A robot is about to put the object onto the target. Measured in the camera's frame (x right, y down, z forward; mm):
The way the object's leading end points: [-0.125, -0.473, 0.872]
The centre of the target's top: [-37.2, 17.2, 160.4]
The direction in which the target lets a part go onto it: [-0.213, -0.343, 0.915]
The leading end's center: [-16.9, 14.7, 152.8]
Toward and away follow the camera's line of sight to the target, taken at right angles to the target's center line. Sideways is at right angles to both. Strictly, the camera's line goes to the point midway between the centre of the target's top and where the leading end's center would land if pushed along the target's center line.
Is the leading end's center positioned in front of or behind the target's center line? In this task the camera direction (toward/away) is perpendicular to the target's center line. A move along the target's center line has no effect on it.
in front
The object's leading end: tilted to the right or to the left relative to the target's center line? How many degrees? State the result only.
right, 5°
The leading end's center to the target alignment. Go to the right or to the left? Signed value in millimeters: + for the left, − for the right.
18.7
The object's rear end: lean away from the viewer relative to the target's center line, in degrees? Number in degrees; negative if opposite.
8
